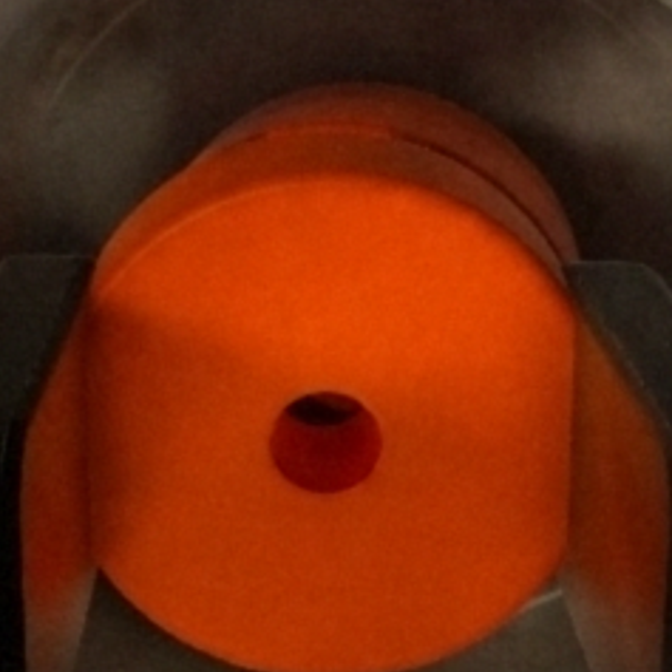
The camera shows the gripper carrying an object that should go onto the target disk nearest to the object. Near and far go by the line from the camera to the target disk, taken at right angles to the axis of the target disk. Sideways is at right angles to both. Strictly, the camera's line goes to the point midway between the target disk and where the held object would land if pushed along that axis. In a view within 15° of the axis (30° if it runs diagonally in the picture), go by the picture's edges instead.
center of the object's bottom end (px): (326, 372)
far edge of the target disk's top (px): (253, 575)
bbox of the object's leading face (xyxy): [70, 128, 584, 602]
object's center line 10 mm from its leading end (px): (330, 438)
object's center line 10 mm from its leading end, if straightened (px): (304, 425)
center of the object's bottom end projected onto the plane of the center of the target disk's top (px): (338, 343)

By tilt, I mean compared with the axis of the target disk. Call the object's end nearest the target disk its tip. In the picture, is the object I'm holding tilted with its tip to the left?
Yes

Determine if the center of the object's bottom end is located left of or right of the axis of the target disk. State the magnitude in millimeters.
left, 1 mm

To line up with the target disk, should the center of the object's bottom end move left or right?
right

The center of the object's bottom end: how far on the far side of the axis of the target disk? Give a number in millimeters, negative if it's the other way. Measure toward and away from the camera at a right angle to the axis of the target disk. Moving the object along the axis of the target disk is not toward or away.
-1

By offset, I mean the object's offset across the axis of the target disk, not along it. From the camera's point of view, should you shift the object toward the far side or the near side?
The far side
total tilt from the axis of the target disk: 11 degrees
